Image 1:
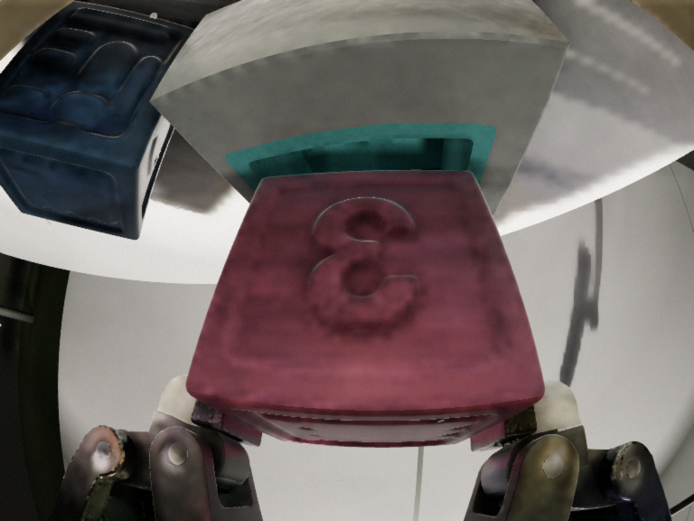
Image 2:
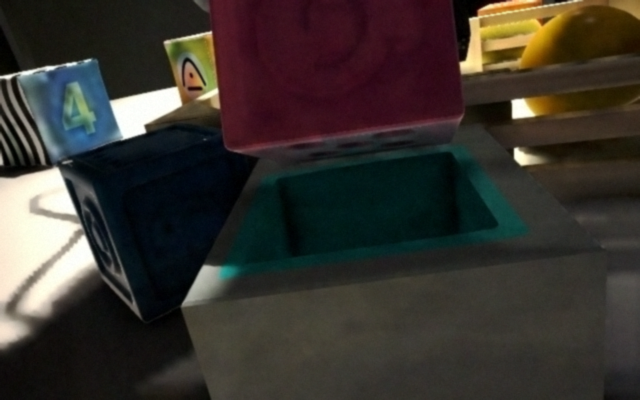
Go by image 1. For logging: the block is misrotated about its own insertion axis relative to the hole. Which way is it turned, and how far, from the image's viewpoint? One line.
clockwise 5.6 degrees
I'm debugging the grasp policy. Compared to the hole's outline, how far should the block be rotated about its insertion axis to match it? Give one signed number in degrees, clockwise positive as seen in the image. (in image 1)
-5.6°
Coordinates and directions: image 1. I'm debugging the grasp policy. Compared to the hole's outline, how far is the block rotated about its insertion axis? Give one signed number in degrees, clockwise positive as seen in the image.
5.6°
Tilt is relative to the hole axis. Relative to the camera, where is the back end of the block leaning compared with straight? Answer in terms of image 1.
Toward the camera
